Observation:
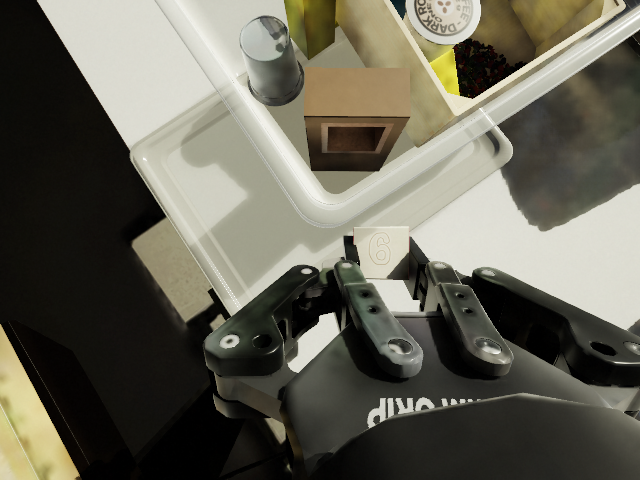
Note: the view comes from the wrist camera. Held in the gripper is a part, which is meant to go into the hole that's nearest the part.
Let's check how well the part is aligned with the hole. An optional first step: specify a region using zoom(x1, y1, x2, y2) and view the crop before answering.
zoom(300, 90, 560, 350)
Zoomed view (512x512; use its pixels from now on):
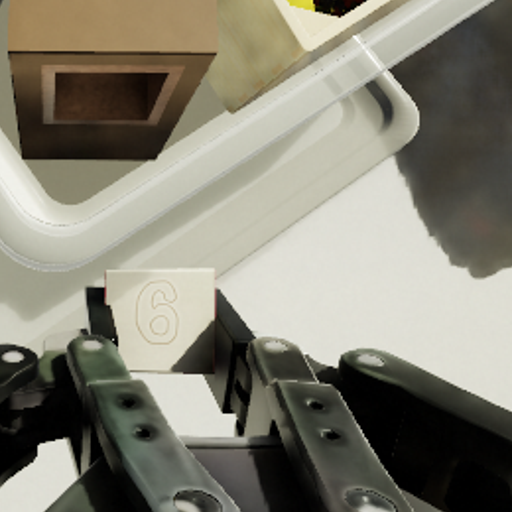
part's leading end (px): (156, 275)

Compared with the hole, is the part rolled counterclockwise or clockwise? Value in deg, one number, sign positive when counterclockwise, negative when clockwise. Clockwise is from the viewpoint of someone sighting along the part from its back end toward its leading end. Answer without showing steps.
9.0

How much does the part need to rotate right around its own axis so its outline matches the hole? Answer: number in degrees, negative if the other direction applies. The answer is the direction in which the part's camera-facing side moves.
9.0

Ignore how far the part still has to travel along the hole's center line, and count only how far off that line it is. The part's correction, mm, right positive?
-16 mm

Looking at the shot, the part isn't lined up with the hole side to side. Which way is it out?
Right
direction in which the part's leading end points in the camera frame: [0.02, -1.00, 0.09]

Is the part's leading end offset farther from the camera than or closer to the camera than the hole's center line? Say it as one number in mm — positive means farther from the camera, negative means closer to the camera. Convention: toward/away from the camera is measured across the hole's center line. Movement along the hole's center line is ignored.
-1
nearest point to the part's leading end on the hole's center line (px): (105, 276)
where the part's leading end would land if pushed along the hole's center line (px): (155, 93)

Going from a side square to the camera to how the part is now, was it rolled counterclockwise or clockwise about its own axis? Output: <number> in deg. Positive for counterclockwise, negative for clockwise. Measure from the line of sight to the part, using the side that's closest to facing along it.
-2.5
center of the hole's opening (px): (105, 98)
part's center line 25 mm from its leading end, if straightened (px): (157, 356)

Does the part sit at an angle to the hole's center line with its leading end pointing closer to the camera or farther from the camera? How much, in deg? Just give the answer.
closer, 0.8°
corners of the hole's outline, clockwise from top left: (55, 71), (168, 72), (147, 120), (53, 119)

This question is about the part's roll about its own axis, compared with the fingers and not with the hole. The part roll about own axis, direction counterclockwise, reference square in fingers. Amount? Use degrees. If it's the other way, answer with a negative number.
8.7
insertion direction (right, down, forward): [0.02, -0.99, 0.10]
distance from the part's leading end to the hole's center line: 16 mm
